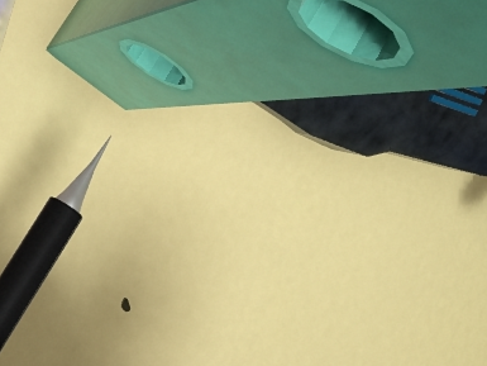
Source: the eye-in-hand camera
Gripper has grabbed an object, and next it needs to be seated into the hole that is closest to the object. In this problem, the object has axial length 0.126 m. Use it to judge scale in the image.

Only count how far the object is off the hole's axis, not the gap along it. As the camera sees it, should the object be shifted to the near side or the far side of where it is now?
the far side
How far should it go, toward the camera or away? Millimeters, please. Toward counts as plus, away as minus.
-3.1 mm
